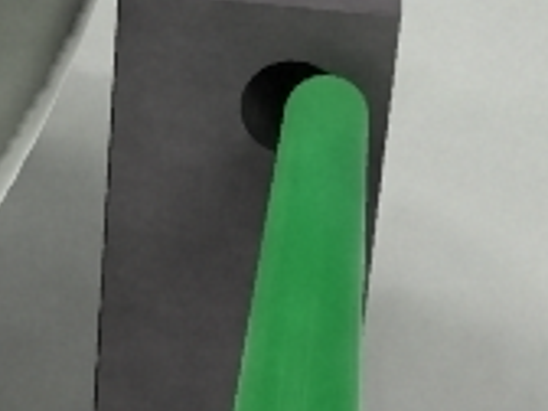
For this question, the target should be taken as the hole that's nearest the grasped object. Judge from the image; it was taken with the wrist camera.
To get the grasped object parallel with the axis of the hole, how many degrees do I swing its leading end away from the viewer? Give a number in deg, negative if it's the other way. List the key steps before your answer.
If it were straight, the grasped object would be seen about 27° from end-on
It's seen about 24° from end-on
Its back end leans 27 - 24 = 3° toward the viewer, so its leading end points away from the viewer
=> -3

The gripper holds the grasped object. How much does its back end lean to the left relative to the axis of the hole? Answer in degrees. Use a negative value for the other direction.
0

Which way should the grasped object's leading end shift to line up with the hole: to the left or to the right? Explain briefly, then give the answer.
Leading end at [326, 113], hole at [292, 108]
Gap along the axis ≈ 0.5 mm
Pushed straight in, it lands at [326, 111]
Its miss has a component of 33.9 px to the right
Scale that way ≈ 10.29 px/mm
Offset = 33.9 / 10.29 = 3.3 mm
=> Left
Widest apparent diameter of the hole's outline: 105 px
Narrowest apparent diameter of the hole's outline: 94 px
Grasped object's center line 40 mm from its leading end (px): [304, 352]
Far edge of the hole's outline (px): [286, 155]
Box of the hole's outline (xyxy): [240, 60, 345, 155]
